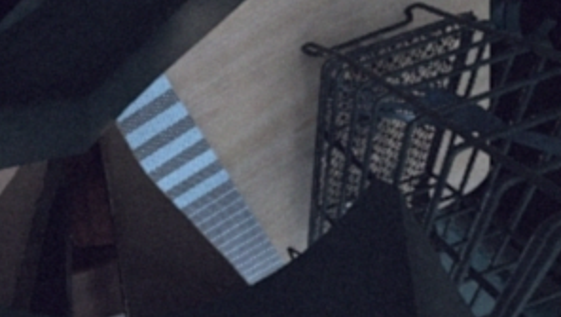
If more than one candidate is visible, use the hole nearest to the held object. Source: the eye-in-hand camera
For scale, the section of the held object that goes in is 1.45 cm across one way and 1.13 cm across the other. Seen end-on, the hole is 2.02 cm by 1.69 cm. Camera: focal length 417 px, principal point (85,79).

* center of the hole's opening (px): (91,240)
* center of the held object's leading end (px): (97,235)
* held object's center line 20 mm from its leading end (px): (87,180)
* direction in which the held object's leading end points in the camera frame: [0.15, 0.93, 0.32]
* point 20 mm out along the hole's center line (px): (81,199)
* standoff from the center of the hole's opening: 4.9 mm
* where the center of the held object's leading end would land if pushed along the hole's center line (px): (99,245)
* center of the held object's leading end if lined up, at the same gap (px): (89,231)

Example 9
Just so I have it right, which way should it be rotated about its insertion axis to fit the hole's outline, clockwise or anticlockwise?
Anticlockwise

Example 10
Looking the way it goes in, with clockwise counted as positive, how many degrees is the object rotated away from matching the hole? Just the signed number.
+12

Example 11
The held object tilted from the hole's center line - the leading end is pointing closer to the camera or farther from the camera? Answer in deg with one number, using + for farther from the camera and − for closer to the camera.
-15

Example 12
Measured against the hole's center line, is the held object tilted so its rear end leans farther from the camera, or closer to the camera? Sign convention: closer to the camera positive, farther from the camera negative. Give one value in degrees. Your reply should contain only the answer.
-15

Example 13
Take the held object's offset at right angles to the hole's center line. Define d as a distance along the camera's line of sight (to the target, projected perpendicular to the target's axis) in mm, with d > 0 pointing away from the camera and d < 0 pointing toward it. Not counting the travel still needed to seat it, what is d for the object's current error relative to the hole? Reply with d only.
-2.3

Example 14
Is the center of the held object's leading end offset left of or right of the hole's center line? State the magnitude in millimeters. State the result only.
right, 2.2 mm

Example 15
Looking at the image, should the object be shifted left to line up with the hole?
Yes
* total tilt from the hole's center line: 15°
